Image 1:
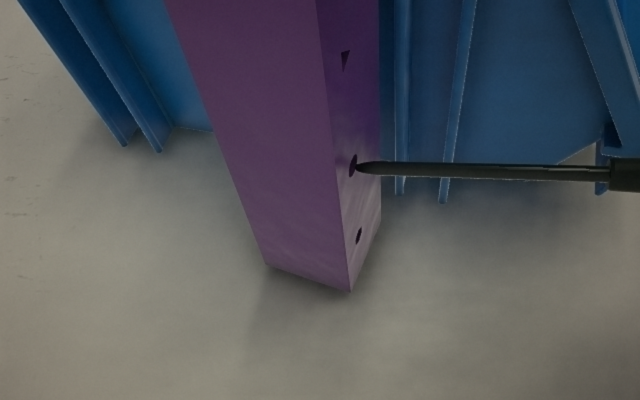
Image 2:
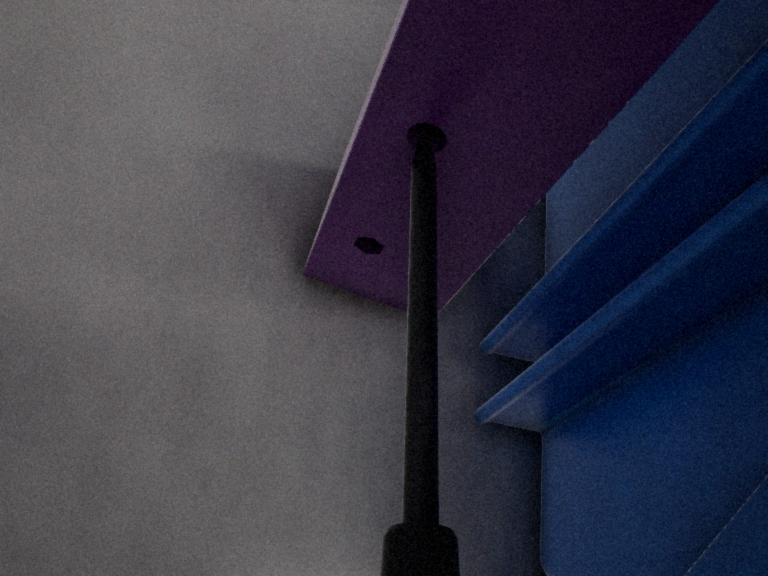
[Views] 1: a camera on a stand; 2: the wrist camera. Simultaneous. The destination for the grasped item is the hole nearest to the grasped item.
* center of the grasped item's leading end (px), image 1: (355,167)
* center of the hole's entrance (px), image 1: (353,165)
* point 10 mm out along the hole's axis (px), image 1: (386,174)
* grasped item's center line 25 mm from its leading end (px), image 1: (443,169)
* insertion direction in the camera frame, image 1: [-0.91, -0.26, 0.31]
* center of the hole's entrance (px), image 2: (426,138)
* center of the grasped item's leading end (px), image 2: (424,142)
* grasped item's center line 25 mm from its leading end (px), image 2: (423,256)
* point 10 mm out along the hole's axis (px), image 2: (414,183)
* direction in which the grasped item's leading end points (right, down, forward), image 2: [0.04, -0.80, 0.59]
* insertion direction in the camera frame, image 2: [0.23, -0.84, 0.49]
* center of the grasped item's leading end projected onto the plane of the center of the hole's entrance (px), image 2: (424,138)
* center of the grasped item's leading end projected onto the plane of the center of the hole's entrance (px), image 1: (352,167)

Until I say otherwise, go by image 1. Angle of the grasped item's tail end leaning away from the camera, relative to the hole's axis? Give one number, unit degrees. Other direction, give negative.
-2

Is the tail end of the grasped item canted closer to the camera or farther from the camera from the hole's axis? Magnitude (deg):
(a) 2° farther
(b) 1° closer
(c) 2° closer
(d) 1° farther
c

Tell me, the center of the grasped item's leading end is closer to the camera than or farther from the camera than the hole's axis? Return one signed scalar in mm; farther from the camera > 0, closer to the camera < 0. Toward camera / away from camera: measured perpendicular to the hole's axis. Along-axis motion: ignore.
0.1

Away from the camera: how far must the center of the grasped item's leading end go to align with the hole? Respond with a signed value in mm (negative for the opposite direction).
-0.1

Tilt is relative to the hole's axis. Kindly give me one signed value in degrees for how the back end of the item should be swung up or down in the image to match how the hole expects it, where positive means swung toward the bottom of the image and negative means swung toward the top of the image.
+12°

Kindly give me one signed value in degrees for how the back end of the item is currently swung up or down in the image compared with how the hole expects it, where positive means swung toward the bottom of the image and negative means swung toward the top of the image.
-12°
